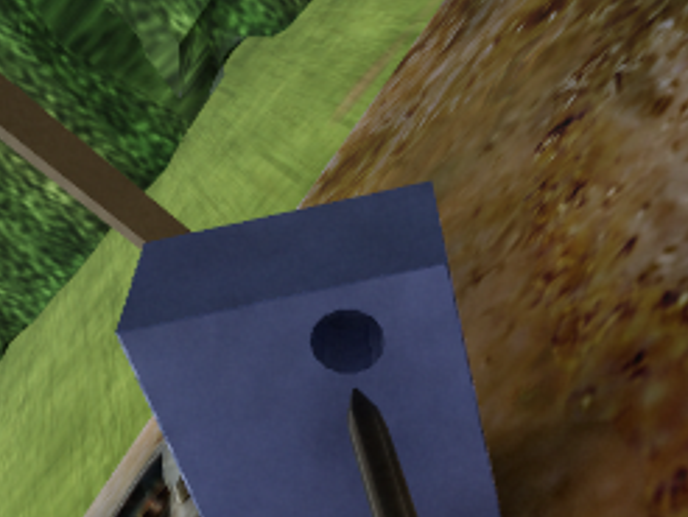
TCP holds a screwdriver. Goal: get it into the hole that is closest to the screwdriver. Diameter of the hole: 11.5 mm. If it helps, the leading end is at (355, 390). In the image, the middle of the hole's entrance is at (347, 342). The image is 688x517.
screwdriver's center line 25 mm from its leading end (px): (387, 495)
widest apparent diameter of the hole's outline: 75 px
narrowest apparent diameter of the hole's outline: 64 px
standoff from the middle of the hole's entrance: 9 mm
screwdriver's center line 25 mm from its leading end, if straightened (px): (358, 493)
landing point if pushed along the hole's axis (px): (354, 358)

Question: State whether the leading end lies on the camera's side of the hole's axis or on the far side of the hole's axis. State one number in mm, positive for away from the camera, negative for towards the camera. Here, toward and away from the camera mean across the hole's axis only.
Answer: +3

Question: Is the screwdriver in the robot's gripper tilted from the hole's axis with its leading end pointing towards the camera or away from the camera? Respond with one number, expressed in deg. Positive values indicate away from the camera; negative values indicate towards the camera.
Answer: -1.4

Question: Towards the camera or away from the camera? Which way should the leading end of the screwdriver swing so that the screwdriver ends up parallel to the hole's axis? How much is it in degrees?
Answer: away, 1.4°

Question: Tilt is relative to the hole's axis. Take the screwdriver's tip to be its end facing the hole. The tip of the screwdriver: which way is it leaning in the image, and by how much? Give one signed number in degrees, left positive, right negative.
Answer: 8.8°

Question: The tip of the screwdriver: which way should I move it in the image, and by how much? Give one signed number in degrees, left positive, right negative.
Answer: -8.8°

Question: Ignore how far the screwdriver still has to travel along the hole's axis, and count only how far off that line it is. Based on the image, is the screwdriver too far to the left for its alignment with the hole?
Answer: No

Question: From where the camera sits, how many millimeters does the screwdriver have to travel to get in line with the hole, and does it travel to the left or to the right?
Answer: 1 mm, to the left
